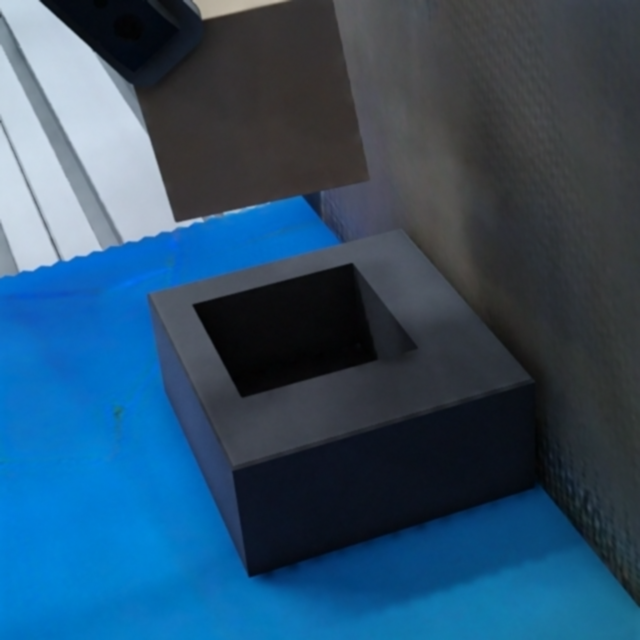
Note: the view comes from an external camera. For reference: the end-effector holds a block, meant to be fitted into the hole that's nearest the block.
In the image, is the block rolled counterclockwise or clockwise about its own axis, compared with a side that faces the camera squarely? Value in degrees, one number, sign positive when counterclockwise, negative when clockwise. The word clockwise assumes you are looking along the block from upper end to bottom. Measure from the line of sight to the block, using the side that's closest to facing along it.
-3.8

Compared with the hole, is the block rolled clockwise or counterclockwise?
clockwise

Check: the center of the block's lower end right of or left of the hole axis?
left

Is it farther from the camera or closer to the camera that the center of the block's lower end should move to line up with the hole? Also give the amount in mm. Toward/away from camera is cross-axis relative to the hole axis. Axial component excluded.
0 mm

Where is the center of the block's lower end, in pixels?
(268, 158)

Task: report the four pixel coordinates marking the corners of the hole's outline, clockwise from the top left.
(191, 304), (352, 262), (418, 348), (241, 398)

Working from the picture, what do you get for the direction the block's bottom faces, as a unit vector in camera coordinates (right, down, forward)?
[0.20, 0.81, 0.54]

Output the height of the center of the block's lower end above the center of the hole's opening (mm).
52

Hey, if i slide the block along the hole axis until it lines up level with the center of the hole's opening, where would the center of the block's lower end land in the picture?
(288, 326)

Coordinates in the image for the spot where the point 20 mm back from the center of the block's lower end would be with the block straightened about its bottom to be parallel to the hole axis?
(259, 86)
